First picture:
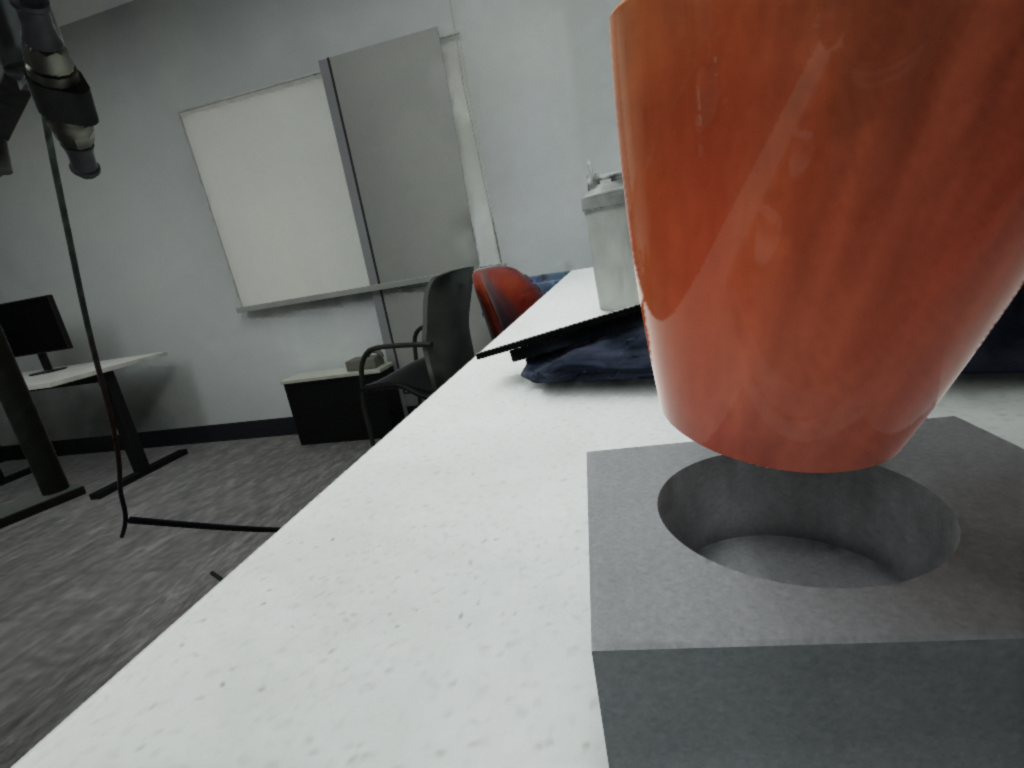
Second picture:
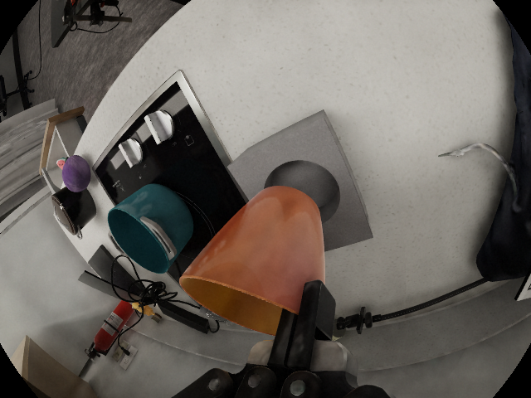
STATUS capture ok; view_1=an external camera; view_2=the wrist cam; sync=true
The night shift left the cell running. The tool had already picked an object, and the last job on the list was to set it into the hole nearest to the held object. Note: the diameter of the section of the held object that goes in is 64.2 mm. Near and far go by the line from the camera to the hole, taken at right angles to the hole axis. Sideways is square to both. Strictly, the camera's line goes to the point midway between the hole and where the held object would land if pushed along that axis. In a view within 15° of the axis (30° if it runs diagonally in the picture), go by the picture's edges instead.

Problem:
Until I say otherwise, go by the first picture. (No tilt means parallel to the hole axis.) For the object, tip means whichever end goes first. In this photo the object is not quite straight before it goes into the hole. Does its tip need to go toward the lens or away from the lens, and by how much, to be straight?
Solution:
Toward the lens, 7°

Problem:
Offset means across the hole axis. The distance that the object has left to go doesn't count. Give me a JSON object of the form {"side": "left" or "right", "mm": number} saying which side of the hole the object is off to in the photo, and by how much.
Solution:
{"side": "left", "mm": 3}

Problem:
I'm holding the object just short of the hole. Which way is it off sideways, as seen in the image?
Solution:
Left.

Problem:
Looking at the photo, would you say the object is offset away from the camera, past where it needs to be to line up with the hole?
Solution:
No

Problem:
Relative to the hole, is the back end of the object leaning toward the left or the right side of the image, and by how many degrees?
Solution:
Toward the right side, 10 degrees

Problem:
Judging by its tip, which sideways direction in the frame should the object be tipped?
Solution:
Right

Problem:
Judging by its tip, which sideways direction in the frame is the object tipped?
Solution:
Left
